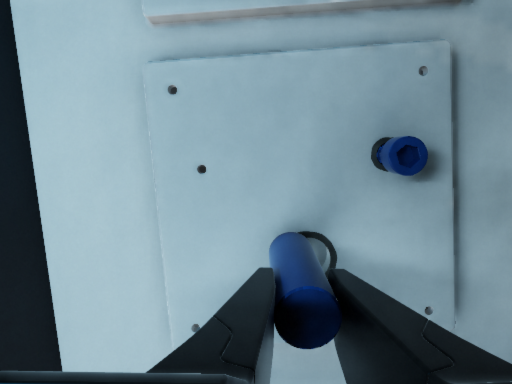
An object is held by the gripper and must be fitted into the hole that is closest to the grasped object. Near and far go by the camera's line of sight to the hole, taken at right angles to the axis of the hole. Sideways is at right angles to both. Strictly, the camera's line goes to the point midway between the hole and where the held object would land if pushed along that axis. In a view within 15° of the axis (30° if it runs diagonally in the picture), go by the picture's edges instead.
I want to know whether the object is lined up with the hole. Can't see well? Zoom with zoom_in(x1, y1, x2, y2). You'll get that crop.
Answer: zoom_in(220, 210, 360, 350)
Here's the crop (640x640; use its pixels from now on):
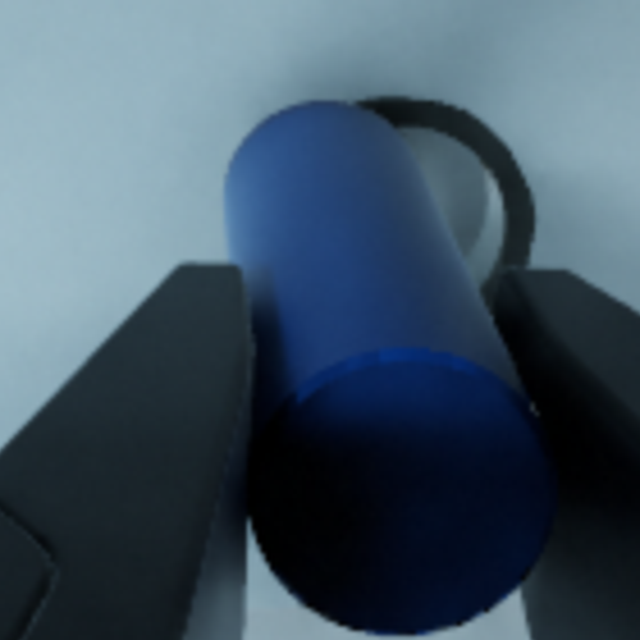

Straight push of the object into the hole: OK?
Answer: No. Move the object 4.9 mm to the right and 6.6 mm away from the viewer. Then push it straight in.

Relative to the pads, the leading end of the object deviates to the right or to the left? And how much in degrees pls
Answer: 0 deg

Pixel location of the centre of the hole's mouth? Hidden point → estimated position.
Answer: (403, 227)

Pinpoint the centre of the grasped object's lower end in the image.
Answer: (322, 195)

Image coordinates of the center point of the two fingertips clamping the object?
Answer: (340, 346)

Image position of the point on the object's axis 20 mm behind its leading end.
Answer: (348, 287)

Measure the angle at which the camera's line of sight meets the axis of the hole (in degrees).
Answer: 19

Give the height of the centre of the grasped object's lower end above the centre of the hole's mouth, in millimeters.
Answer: 4.6

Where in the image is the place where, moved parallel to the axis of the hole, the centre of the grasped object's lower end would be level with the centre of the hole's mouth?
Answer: (317, 180)

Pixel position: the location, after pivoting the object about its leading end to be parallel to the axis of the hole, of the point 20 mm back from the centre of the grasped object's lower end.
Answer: (352, 276)
